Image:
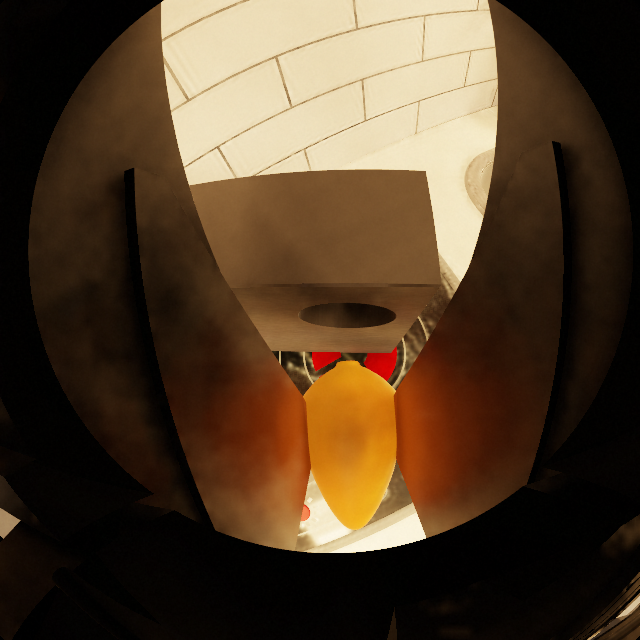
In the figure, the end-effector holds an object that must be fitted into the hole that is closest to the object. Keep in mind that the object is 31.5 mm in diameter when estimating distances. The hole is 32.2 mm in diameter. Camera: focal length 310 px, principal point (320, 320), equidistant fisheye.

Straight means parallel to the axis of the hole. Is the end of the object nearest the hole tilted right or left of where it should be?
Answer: left
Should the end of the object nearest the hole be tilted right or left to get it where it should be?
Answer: right
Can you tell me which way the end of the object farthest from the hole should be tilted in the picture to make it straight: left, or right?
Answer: Left
